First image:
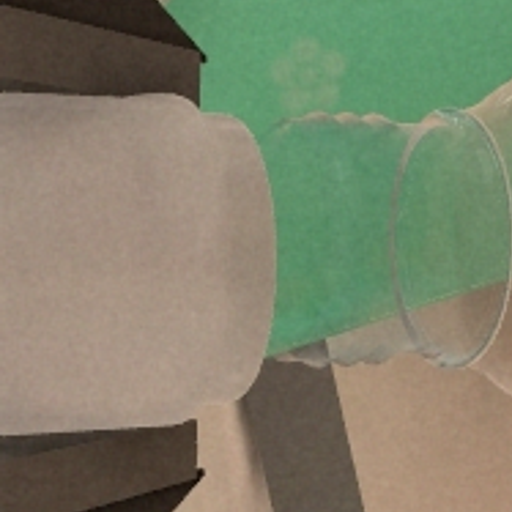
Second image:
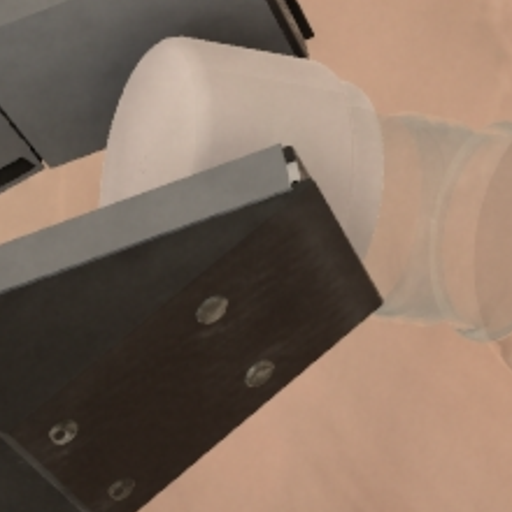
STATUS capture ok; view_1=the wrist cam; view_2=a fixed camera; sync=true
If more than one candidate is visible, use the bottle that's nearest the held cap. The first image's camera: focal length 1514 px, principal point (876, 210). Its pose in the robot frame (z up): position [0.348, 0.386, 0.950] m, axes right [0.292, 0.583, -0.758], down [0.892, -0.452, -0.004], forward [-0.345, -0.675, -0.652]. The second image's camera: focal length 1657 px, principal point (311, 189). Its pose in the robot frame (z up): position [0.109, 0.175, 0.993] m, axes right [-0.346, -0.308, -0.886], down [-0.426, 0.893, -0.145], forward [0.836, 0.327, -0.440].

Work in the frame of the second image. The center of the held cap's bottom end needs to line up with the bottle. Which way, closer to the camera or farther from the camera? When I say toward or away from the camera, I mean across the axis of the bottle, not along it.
closer
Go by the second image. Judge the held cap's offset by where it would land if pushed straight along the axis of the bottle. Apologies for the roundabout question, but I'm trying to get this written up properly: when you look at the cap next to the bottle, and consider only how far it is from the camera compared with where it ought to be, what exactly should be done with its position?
Move it closer to the camera
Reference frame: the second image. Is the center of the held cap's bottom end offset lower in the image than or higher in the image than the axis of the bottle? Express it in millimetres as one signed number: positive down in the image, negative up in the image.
-1.1
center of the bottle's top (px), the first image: (302, 239)
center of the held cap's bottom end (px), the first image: (227, 258)
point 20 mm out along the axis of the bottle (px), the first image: (91, 241)
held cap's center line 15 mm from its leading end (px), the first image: (62, 261)
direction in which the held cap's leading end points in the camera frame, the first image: [0.76, 0.00, 0.65]
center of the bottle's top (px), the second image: (383, 214)
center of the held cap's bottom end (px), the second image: (326, 196)
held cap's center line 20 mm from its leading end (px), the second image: (178, 171)
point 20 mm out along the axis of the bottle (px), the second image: (239, 191)
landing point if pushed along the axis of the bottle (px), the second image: (379, 204)
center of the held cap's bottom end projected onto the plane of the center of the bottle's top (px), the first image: (303, 257)
